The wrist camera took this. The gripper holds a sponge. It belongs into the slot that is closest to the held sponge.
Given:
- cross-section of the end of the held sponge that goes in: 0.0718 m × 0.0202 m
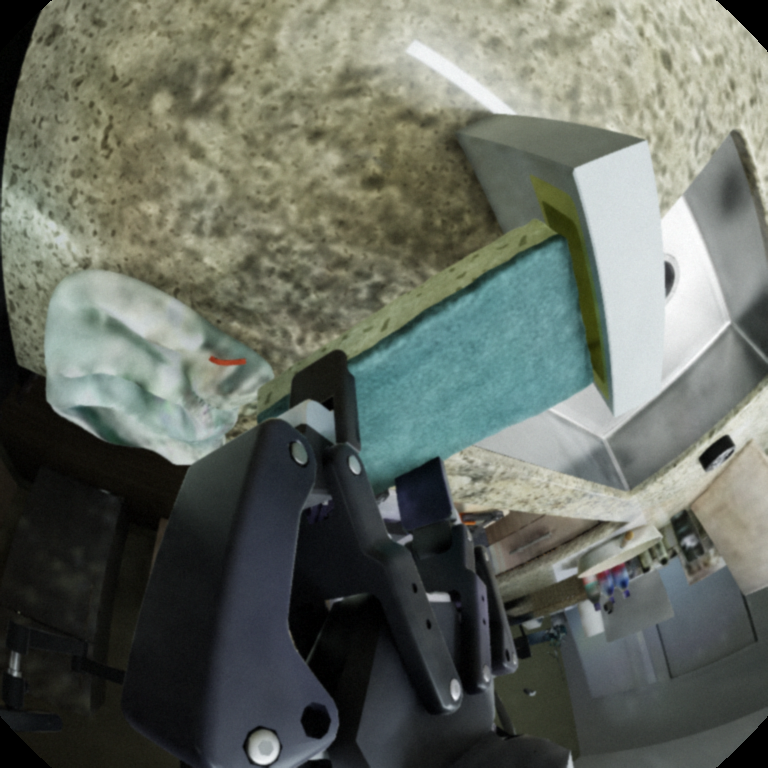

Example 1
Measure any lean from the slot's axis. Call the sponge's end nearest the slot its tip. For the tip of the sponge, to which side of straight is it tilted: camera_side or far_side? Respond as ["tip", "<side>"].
["tip", "far_side"]
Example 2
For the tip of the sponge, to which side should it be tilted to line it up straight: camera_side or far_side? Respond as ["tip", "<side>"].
["tip", "camera_side"]
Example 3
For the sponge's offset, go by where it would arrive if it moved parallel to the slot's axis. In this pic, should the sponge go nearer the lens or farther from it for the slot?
Nearer
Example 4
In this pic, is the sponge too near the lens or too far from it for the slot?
Too far
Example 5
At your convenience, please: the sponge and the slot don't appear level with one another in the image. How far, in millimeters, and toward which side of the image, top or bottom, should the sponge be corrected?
Toward the top, 0.8 mm
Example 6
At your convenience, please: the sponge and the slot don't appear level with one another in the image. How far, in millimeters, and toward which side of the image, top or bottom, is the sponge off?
Toward the bottom, 0.8 mm
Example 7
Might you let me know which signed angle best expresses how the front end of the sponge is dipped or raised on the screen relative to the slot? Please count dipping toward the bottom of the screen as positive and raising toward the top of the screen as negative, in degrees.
-3°
